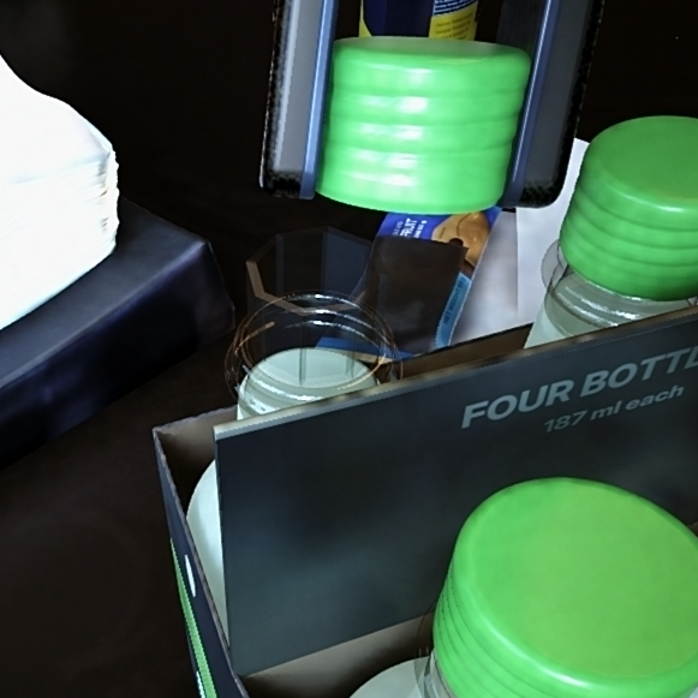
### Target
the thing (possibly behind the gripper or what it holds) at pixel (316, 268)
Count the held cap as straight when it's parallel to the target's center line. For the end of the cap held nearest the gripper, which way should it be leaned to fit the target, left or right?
left
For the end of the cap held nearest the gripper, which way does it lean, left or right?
right
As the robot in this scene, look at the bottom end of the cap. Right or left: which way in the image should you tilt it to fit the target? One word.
right
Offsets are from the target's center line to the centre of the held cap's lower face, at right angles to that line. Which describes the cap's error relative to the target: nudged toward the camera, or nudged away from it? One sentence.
It's nudged away from the camera.
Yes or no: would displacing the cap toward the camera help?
Yes
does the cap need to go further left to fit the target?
yes
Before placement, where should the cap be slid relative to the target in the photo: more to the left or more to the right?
It should be slid more to the left.
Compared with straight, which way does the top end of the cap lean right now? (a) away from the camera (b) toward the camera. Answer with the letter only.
a
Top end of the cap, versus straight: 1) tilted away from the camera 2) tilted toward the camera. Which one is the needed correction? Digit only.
2
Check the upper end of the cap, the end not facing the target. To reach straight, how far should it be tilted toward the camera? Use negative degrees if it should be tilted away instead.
21.0°
